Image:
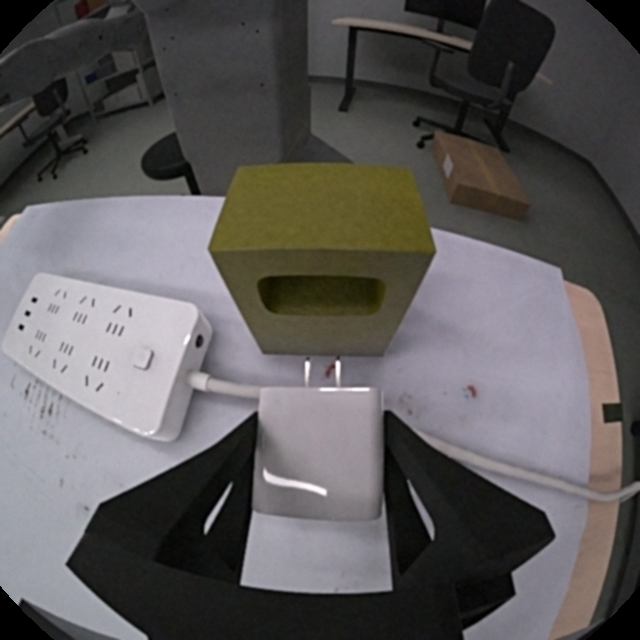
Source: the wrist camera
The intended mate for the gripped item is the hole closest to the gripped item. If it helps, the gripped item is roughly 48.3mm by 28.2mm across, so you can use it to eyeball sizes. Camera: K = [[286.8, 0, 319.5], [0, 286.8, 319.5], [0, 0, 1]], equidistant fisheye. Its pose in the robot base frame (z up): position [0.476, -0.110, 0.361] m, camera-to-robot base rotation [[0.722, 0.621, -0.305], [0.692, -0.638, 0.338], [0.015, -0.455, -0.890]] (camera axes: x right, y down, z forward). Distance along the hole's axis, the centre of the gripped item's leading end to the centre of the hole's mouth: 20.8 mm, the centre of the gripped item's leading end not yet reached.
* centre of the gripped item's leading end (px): (323, 357)
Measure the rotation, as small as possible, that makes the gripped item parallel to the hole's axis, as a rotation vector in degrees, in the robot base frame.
[-1, -1, 0]
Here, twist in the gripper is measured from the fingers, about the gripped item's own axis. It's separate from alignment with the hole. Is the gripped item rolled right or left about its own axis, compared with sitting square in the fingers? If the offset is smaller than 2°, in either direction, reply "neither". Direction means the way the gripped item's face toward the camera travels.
left
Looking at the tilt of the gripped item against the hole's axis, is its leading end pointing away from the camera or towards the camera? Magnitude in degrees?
1° towards
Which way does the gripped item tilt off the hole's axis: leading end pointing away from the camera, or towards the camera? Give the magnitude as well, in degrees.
1° towards
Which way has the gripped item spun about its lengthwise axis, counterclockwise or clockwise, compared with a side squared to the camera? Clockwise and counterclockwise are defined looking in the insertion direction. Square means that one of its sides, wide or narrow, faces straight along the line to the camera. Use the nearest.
counterclockwise
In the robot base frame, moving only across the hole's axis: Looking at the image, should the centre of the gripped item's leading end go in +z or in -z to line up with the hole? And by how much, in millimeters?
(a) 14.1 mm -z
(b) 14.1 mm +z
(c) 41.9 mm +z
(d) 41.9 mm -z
b
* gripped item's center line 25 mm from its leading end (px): (321, 416)
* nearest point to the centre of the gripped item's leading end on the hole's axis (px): (320, 344)
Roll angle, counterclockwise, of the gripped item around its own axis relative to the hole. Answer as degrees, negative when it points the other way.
+8
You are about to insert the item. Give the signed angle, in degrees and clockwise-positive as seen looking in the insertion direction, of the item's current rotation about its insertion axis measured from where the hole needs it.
-8°
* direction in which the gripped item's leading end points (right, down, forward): [0.03, -0.90, 0.44]
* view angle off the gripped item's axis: 71°
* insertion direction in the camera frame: [0.03, -0.89, 0.46]
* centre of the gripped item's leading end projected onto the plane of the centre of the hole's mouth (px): (324, 314)
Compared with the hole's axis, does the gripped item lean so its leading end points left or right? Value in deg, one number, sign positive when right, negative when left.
0
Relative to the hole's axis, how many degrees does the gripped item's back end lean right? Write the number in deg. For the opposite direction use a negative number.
0
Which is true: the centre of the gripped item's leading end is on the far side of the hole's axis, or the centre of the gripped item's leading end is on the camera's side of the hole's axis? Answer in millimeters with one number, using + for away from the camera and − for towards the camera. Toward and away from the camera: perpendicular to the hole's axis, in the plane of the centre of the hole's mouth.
+14.1
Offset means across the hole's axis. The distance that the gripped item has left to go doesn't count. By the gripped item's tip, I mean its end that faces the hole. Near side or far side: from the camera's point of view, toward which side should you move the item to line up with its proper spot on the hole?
Near side
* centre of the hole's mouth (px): (321, 297)
